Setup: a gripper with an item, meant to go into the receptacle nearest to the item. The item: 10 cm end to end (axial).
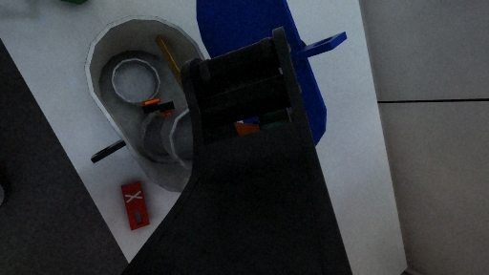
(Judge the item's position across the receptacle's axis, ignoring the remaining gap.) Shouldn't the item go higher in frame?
No
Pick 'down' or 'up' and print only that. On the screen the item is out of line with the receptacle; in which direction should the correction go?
down
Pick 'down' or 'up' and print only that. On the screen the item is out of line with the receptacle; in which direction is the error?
up
